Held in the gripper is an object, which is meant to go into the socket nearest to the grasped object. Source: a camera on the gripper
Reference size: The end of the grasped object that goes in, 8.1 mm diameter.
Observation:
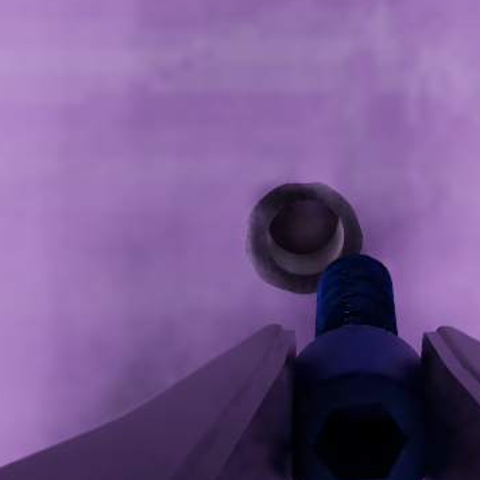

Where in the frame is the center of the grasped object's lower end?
(355, 287)

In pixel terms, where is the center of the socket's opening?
(306, 238)

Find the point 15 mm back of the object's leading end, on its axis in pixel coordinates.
(357, 358)

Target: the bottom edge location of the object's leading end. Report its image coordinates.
(355, 322)

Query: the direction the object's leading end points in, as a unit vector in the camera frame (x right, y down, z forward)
[-0.04, -0.19, 0.98]

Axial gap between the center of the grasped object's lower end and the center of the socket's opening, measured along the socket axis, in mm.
Unclear from nearly end-on: about 0 to 9 mm. A side view would settle it.

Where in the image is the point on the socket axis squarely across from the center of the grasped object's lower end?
(308, 254)

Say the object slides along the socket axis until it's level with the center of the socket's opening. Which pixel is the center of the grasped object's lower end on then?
(349, 268)

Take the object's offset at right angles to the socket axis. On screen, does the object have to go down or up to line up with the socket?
Up

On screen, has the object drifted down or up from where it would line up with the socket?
Down

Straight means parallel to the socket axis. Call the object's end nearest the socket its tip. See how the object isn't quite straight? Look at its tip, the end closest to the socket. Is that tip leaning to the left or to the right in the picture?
Right

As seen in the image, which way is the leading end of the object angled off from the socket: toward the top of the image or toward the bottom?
top

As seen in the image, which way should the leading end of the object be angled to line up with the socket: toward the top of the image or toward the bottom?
bottom

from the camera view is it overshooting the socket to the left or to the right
to the right

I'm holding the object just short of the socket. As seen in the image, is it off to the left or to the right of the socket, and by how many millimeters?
To the right, 5.0 mm

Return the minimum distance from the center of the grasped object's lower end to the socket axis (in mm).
6.2
